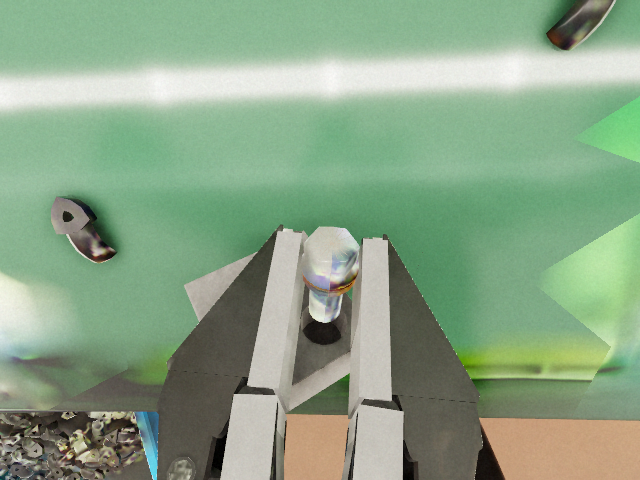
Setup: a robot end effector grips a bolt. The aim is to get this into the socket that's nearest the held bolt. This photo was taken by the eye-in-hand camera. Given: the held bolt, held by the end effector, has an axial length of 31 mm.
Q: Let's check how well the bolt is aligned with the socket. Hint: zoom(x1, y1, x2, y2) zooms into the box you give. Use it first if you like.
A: zoom(220, 200, 410, 390)
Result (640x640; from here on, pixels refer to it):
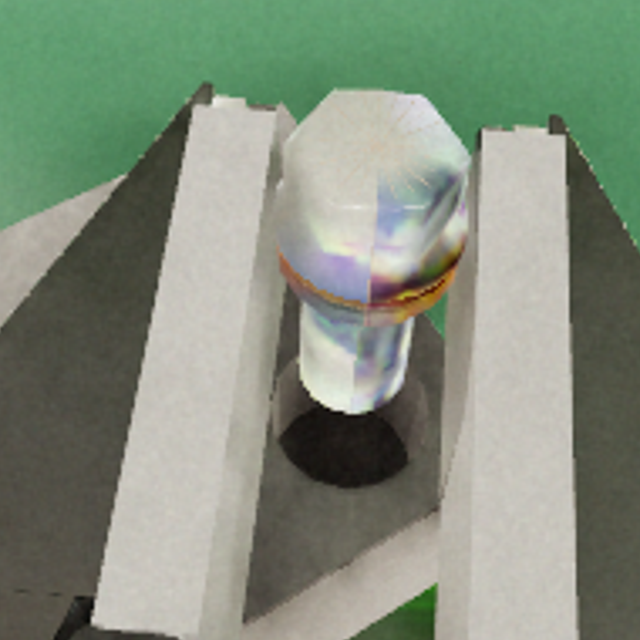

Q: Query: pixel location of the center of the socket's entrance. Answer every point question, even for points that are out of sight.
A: (349, 409)

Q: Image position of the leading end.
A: (351, 370)

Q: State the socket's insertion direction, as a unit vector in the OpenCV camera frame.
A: [-0.05, 0.55, 0.83]

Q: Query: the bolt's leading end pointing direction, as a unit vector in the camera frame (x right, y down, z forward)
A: [-0.05, 0.67, 0.74]

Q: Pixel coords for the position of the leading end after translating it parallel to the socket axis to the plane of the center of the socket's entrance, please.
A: (345, 411)

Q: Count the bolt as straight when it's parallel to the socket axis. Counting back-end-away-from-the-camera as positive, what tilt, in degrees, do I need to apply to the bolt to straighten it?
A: -9 degrees

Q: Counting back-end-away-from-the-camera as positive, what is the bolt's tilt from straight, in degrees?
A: 9 degrees
